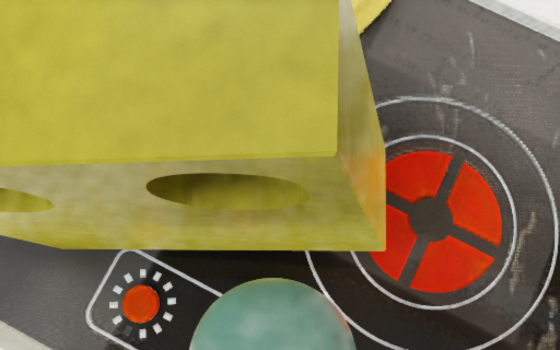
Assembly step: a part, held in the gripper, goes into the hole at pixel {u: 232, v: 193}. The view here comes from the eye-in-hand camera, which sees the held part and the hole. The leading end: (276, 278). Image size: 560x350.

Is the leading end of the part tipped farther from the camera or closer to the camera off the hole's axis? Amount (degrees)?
closer, 1°
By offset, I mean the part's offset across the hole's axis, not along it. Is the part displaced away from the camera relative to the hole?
No
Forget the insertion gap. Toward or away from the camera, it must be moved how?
Away from the camera
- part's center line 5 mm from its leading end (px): (274, 314)
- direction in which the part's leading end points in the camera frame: [0.03, -0.97, 0.23]
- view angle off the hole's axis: 78°
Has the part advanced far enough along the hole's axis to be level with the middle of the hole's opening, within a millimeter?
no
